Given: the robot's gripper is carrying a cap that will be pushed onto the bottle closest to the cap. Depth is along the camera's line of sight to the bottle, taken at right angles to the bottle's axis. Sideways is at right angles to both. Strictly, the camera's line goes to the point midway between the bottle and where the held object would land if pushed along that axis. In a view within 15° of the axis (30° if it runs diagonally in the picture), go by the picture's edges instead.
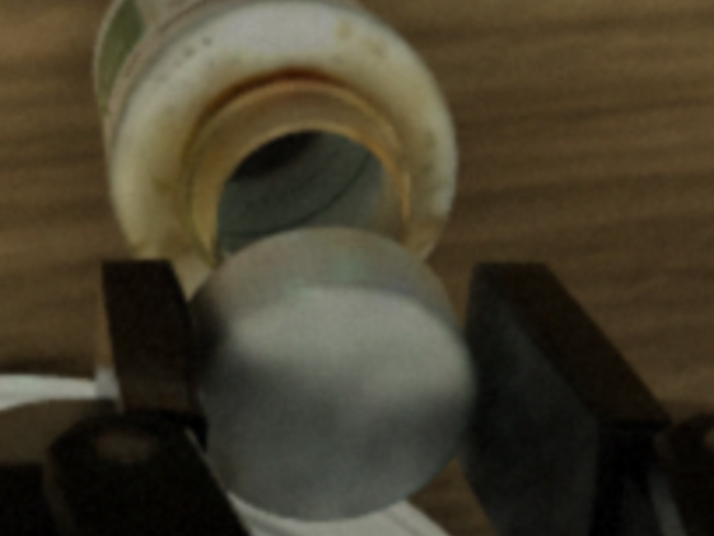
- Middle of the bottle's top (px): [308, 220]
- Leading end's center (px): [312, 348]
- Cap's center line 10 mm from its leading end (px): [331, 403]
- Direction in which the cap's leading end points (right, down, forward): [-0.02, -0.48, 0.87]
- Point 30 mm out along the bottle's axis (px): [355, 306]
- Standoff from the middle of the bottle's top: 22.3 mm
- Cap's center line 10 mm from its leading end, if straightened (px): [328, 385]
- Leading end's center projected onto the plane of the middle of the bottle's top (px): [282, 280]
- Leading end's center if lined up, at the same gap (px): [342, 281]
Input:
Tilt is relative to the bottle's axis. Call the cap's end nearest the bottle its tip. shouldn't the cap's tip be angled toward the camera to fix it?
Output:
no
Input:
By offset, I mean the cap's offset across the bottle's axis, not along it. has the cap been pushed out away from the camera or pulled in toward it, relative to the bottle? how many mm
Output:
pushed out away from the camera, 5.0 mm
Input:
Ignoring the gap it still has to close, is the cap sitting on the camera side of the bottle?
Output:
No
